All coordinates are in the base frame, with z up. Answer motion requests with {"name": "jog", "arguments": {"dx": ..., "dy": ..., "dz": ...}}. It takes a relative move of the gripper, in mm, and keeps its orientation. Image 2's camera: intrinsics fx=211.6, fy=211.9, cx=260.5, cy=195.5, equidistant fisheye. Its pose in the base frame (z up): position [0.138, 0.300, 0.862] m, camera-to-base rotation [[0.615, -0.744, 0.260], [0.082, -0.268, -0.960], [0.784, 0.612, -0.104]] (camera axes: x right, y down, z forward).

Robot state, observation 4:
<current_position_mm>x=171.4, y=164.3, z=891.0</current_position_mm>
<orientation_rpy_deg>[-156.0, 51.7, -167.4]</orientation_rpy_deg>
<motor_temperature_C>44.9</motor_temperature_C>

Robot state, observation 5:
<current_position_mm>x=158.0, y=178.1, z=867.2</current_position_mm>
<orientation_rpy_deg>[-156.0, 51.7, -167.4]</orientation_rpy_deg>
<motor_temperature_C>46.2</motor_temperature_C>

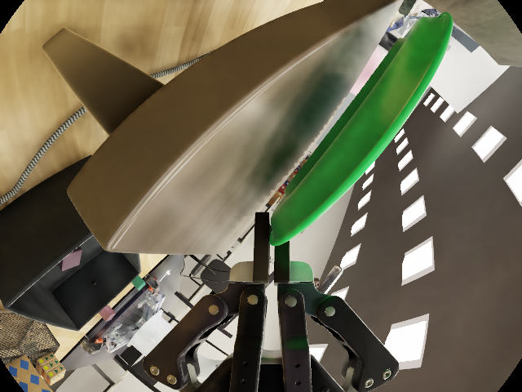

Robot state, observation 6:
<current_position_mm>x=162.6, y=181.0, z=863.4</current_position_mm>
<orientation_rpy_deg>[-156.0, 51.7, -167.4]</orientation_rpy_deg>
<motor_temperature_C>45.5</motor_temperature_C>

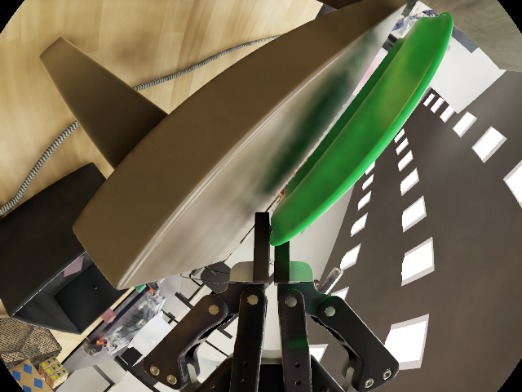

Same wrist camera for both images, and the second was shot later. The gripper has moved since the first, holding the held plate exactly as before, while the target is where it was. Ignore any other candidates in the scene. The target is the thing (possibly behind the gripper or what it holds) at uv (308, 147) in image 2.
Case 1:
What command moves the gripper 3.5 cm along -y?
{"name": "jog", "arguments": {"dx": 0.0, "dy": -35.0, "dz": 0.0}}
